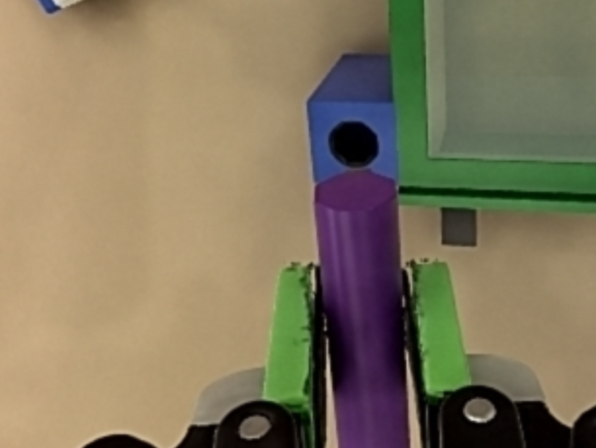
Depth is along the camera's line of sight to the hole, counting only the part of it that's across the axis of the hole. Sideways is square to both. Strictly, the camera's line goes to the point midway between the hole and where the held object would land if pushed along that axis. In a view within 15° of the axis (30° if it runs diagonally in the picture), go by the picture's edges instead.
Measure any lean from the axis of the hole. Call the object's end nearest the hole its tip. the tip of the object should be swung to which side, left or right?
right

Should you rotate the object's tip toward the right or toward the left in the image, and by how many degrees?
Toward the right, 12°

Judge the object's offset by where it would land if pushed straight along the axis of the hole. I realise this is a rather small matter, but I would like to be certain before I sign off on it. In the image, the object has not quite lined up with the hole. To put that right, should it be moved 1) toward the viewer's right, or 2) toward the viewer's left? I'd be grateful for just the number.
2

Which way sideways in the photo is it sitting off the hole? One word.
right

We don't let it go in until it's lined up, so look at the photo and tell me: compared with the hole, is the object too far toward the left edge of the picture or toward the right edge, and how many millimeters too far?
Toward the right edge, 5.8 mm

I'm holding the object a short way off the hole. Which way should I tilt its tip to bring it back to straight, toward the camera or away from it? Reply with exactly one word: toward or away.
toward
